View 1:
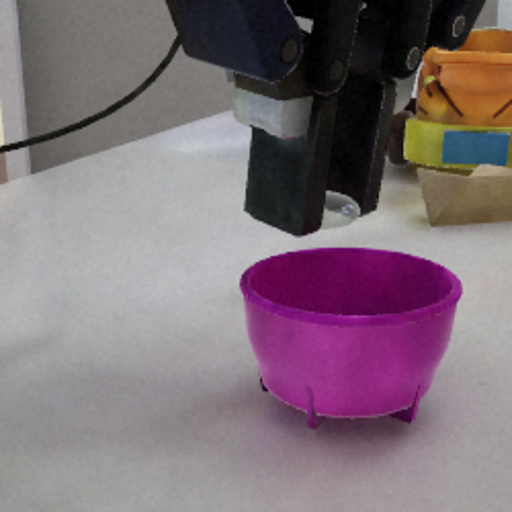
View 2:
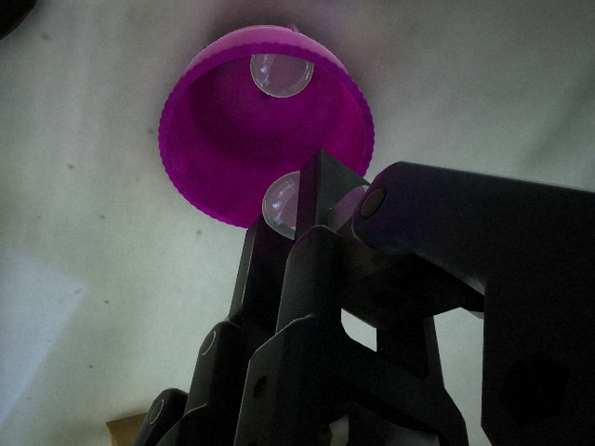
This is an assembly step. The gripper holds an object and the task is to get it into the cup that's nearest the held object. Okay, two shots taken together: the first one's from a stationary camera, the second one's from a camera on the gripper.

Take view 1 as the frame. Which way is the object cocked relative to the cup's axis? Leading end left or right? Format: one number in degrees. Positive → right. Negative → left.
0
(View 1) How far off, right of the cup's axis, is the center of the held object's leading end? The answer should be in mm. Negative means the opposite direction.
-8
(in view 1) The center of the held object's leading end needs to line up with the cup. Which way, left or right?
Right
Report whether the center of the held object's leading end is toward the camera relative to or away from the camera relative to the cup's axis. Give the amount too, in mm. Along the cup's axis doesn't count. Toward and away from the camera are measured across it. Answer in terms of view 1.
Away, 7 mm
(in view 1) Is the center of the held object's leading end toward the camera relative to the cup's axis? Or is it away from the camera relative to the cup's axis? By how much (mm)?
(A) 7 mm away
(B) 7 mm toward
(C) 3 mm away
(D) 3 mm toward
A
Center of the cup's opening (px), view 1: (349, 278)
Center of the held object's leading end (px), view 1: (320, 220)
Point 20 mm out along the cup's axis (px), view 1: (352, 206)
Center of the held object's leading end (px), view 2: (302, 201)
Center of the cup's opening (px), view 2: (267, 150)
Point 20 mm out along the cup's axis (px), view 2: (269, 194)
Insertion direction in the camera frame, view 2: [-0.06, -0.65, 0.76]
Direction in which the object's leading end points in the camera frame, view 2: [-0.06, -0.64, 0.76]
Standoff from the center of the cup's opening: 14 mm
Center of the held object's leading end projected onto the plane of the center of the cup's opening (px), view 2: (298, 170)
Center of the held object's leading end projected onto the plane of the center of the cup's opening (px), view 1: (319, 269)
